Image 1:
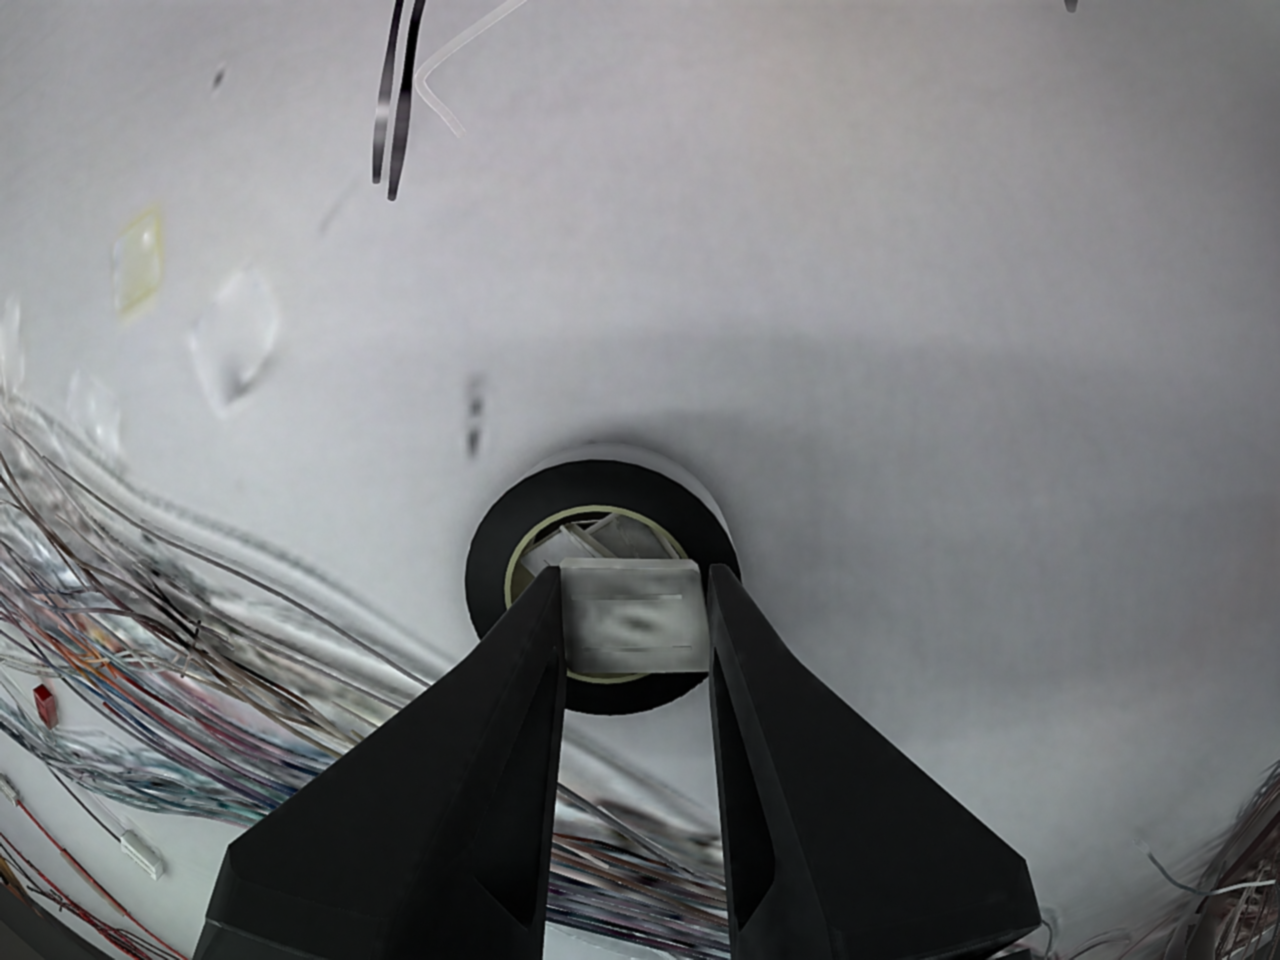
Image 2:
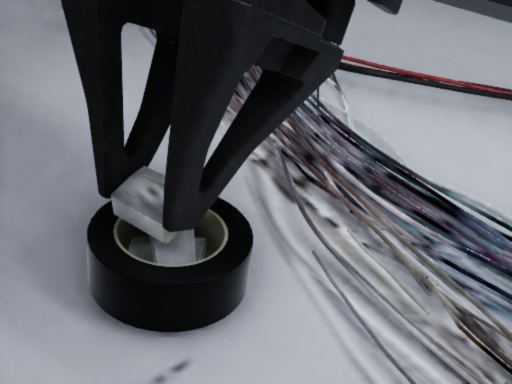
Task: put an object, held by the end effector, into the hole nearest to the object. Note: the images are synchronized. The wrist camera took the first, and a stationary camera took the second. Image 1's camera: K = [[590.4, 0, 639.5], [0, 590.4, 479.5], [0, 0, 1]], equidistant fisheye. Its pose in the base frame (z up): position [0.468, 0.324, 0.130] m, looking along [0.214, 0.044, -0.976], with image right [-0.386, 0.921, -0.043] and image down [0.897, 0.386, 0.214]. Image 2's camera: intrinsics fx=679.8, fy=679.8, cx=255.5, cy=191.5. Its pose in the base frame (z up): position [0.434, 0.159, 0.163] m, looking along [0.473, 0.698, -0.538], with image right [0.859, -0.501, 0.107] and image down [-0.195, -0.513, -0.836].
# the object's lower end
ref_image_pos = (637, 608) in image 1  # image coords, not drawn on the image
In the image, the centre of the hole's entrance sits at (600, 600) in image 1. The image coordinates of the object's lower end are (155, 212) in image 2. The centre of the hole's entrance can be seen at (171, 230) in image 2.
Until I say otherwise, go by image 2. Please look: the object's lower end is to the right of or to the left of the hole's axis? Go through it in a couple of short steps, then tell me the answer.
Leading end at (155, 212), hole at (171, 230)
Gap along the axis ≈ 3.9 mm
Pushed straight in, it lands at (154, 221)
Its miss has a component of 17.1 px to the left
Scale that way ≈ 2.88 px/mm
Offset = 17.1 / 2.88 = 5.9 mm
Answer: left
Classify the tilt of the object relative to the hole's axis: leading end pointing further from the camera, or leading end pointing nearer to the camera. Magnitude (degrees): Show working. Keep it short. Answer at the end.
If it were straight, the object would be seen about 55° from end-on
It's seen about 50° from end-on
Its back end leans 55 - 50 = 5° nearer to the camera, so its leading end points further from the camera
Answer: further, 5°
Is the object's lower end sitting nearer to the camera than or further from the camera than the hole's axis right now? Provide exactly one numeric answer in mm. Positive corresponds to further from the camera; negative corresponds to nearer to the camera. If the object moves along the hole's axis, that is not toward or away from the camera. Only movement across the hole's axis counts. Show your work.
Image 2: leading end at (155, 212), hole at (171, 230)
Image 1: leading end at (637, 608), hole at (600, 600)
Let g be the gap along the axis, d the offset away from image 2's camera, and s the offset to the right in image 2
s ≈ -5.9 mm
In image 2 it looks 6.0 mm out along the axis: 0.81 g + 0.59 d + 0.01 s = 6.0
In image 1 it looks 7.4 mm across the axis (right is positive): 0.84 d - 0.55 s = 7.4
Solving: g = 3.9 mm, d = 4.9 mm
Answer: 4.9
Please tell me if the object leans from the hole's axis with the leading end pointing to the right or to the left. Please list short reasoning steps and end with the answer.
Leading end at (155, 212)
10 mm back along its center line: (152, 190)
If it were straight, that would be at (155, 188)
The difference has a component of 3.2 px to the left
At about 2.97 px/mm, that's 3.2 / 2.97 = 1.1 mm
Its back end leans asin(1.1 / 10) = 6° that way, so its leading end points to the right
Answer: right
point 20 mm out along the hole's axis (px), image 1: (587, 648)
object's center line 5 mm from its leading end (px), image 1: (636, 615)
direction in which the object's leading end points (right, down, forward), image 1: [0.03, -0.07, 1.00]
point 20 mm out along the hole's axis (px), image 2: (173, 181)
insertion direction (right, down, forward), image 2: [-0.11, 0.84, 0.54]
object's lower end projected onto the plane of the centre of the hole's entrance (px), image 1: (638, 600)
